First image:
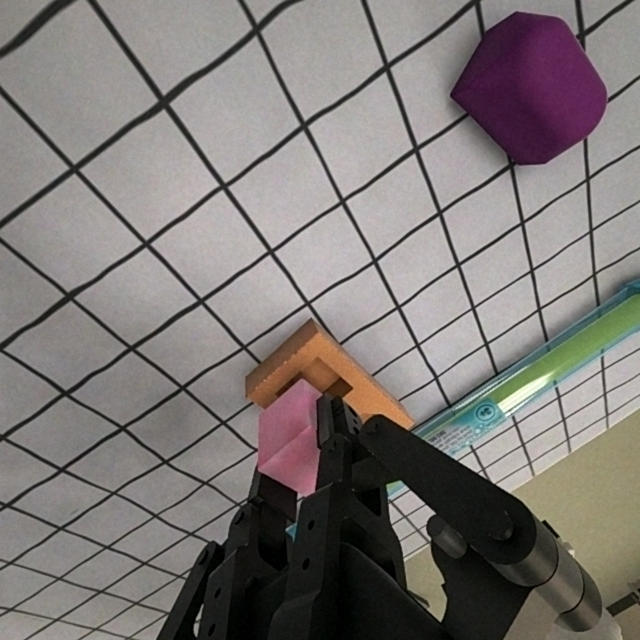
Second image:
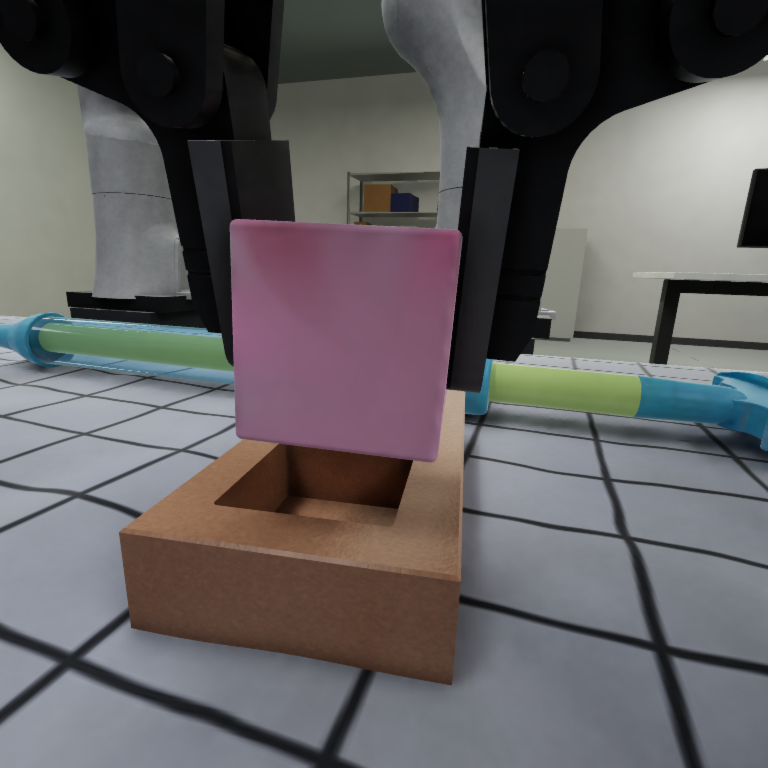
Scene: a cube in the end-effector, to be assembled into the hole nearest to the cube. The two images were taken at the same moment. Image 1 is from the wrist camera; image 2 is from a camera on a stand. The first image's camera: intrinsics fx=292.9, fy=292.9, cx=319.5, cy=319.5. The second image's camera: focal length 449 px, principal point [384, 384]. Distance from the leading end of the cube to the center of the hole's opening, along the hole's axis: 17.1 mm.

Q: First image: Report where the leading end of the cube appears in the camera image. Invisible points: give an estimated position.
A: [301, 412]

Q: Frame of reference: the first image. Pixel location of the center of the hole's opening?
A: [315, 391]

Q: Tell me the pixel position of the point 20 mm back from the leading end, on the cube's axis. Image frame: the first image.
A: [306, 440]

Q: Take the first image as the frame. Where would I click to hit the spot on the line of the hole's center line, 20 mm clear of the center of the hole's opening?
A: [322, 413]

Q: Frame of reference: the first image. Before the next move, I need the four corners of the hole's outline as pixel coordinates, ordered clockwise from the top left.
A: [273, 394], [317, 355], [354, 388], [313, 422]

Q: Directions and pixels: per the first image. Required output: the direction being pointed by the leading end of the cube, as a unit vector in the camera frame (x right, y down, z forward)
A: [-0.18, -0.43, 0.89]

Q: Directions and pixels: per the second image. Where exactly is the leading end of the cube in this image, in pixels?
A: [357, 415]

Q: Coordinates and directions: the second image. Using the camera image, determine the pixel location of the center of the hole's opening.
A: [329, 473]

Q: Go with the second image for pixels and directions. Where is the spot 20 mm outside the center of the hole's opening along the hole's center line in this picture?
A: [329, 387]

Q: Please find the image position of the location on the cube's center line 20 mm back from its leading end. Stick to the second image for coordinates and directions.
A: [361, 313]

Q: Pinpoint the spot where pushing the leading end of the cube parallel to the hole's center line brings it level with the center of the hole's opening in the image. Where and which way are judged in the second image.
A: [355, 494]

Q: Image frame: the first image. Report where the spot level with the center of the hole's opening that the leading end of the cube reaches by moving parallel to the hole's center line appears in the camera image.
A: [296, 392]

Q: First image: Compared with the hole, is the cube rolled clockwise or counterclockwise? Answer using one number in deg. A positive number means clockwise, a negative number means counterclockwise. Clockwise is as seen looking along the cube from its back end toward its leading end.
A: -1

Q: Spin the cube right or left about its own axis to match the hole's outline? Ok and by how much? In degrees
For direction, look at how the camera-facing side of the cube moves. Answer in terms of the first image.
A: 1° right

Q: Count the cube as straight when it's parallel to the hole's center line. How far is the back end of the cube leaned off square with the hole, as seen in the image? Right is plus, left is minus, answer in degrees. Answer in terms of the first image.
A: -3°

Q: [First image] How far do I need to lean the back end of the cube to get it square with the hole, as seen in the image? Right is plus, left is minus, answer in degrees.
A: 3°

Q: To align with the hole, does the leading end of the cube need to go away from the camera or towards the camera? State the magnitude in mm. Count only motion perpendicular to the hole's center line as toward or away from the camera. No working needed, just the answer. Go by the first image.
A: 3 mm away

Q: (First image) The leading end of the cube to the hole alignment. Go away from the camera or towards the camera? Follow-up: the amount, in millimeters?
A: 3 mm away
